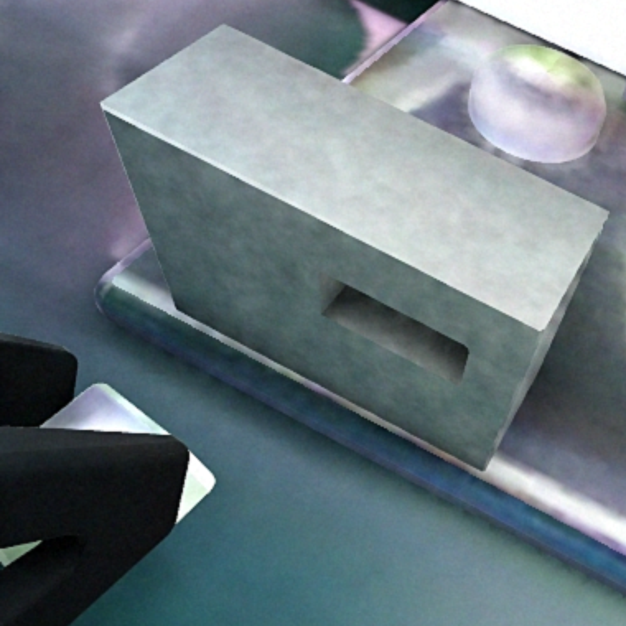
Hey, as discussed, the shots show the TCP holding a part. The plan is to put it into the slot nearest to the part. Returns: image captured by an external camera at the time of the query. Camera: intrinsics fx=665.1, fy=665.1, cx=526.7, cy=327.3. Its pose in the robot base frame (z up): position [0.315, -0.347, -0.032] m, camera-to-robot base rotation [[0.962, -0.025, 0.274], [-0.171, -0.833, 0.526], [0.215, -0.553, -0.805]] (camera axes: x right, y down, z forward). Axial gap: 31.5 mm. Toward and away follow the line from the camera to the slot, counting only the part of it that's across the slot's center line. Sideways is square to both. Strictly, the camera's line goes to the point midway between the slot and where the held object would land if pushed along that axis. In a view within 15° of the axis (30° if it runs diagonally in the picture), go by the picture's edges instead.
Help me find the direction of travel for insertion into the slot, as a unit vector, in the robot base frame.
[0.57, 0.82, 0.00]

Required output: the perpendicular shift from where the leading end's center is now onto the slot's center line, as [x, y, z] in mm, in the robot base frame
[17.0, -11.8, 3.3]

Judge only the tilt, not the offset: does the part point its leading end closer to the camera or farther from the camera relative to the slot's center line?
closer

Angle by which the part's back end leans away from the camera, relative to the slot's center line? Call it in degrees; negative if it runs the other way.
+9

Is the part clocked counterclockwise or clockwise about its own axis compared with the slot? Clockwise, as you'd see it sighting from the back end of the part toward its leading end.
counterclockwise

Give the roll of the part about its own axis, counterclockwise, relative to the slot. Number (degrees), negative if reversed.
+21

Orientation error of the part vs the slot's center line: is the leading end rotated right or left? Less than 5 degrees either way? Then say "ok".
right

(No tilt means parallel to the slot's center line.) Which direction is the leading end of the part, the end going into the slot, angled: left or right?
right

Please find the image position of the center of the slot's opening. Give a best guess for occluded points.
(391, 330)

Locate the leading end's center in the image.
(157, 427)

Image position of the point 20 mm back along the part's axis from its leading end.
(31, 535)

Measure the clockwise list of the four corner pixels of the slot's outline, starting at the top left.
(317, 269), (470, 348), (459, 386), (320, 314)

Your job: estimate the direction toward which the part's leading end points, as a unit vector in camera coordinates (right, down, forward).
[0.58, -0.66, 0.49]

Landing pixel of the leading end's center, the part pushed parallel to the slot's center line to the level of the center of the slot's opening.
(288, 287)

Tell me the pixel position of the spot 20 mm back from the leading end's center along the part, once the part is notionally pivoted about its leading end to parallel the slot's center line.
(46, 547)
